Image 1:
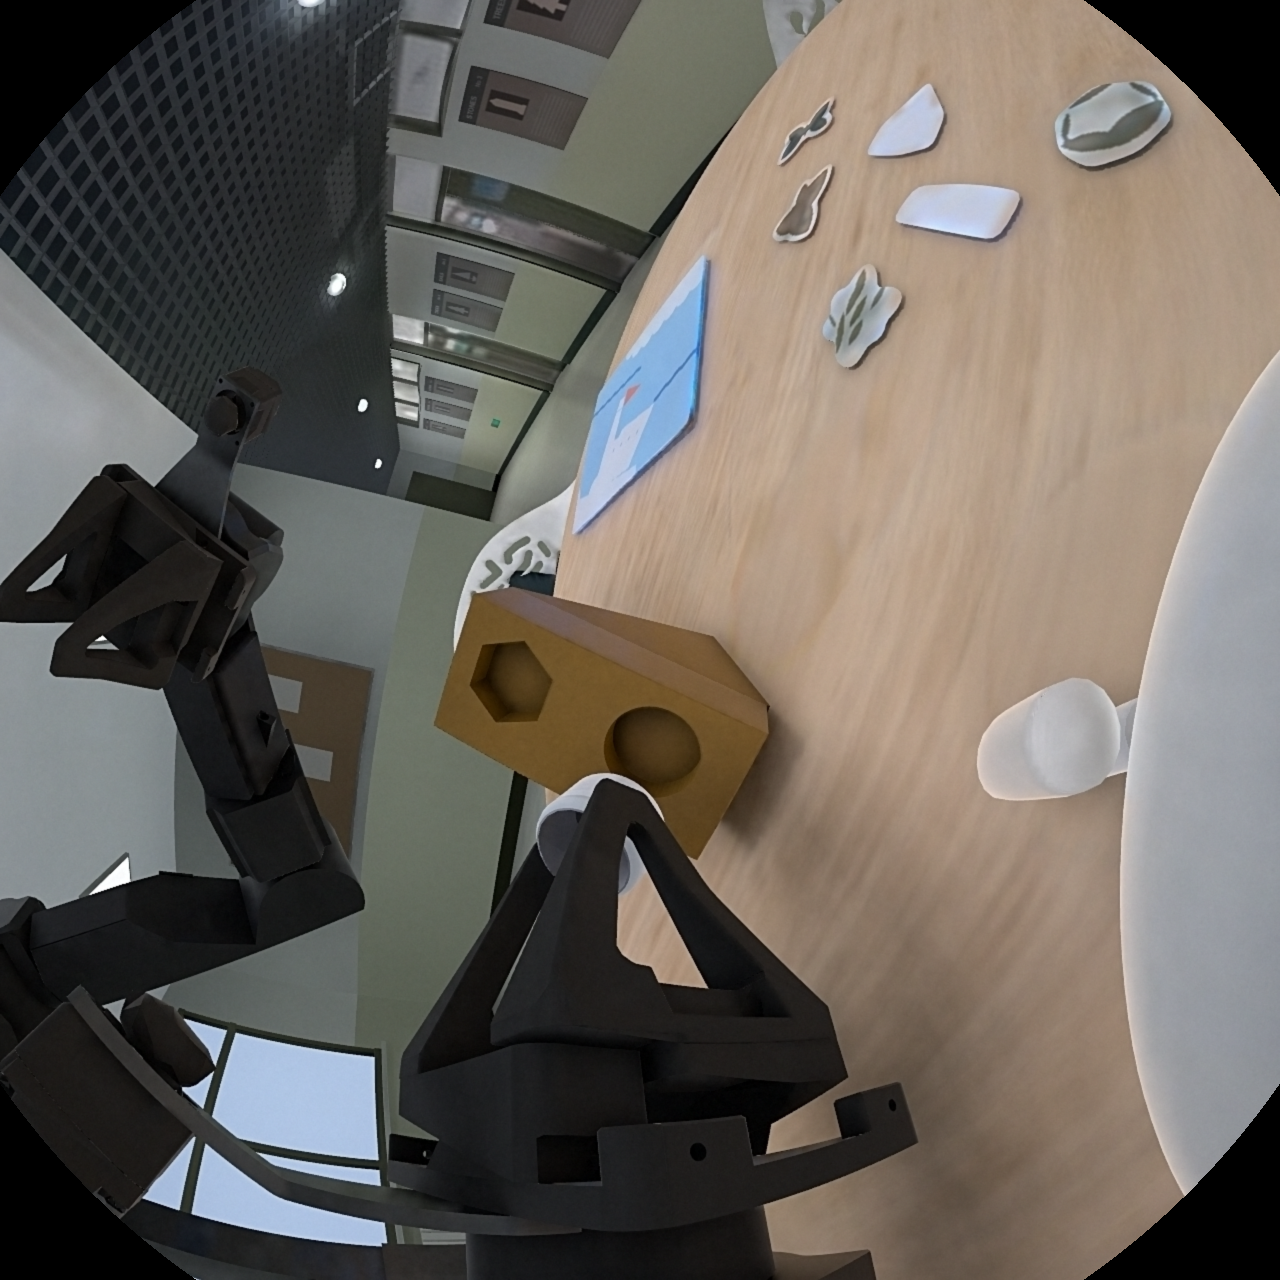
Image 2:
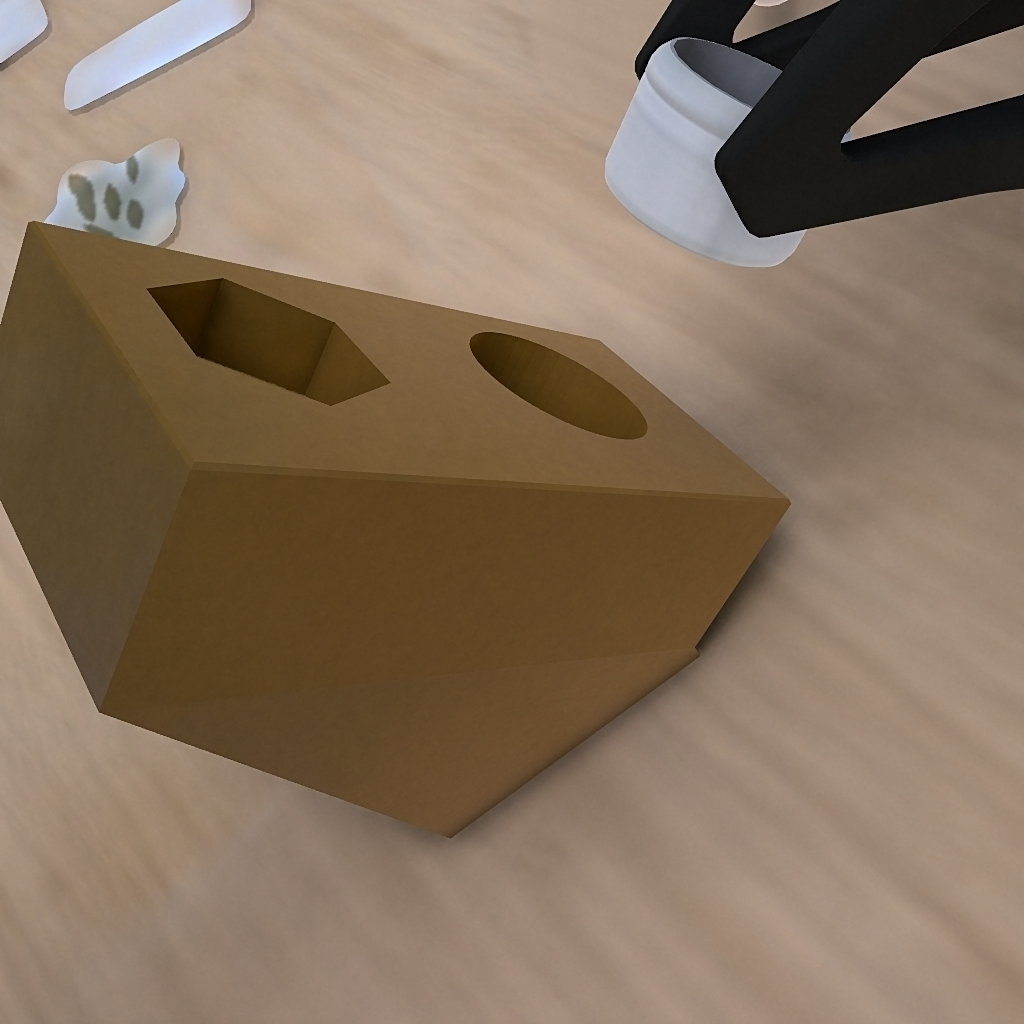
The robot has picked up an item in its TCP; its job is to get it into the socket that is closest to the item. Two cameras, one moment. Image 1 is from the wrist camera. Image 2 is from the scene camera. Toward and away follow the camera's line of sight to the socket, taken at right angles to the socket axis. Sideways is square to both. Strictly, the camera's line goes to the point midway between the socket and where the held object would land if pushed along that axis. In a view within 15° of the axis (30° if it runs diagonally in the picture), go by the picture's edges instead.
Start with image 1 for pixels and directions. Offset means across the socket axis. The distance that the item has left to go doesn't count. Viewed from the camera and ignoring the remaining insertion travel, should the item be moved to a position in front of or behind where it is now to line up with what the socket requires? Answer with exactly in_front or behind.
in_front
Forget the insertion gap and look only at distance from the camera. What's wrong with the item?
Too far from the camera.
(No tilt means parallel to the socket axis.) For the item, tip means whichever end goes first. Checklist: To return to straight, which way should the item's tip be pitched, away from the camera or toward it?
The tip should be pitched 7.0° away from the camera.
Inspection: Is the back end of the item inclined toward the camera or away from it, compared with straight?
The back end is inclined 7.0° away from the camera.
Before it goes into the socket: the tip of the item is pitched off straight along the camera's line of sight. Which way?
Toward the lens
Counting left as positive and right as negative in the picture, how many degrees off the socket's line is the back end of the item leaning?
11.2°
